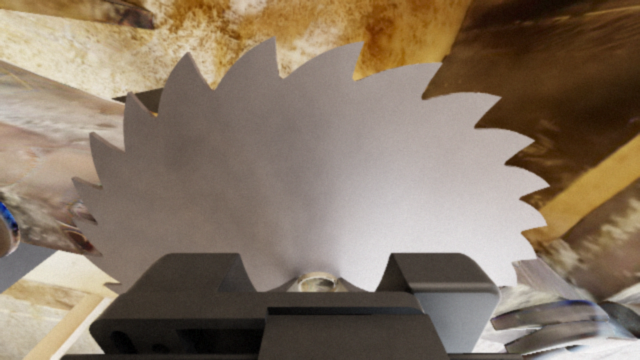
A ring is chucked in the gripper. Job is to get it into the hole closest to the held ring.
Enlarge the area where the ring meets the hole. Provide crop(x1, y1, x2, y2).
crop(260, 220, 360, 320)
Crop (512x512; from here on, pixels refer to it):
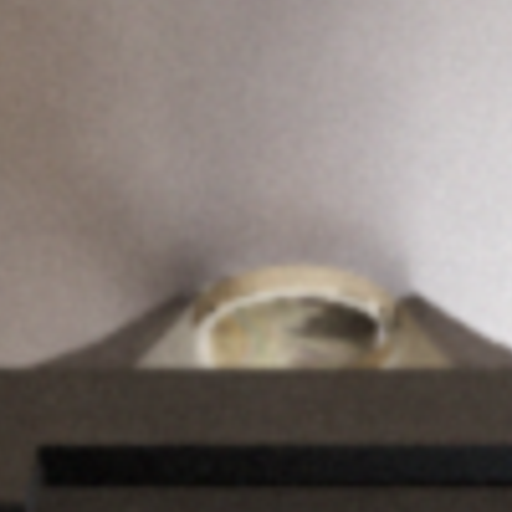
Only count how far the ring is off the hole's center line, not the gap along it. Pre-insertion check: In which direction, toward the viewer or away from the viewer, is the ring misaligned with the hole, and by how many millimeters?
Toward the viewer, 5 mm
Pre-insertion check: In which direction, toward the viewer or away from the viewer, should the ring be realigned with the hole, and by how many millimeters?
Away from the viewer, 5 mm
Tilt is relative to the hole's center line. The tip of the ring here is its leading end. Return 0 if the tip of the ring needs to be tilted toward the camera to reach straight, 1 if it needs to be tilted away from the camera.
1
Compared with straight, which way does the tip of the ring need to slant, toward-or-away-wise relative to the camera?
Away from the camera
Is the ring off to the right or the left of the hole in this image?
The right
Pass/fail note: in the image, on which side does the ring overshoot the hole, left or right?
Right
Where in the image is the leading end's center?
(297, 326)
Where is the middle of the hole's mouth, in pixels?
(274, 336)
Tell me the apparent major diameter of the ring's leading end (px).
214 px
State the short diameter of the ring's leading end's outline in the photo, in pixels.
117 px
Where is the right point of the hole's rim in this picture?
(380, 336)
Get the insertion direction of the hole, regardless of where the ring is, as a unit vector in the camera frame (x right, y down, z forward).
[-0.01, -0.51, 0.86]
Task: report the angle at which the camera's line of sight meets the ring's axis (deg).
61°
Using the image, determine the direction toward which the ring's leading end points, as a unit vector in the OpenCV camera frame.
[0.00, -0.56, 0.83]
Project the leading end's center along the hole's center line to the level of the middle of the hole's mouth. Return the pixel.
(297, 315)
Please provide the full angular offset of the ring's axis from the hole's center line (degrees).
3°
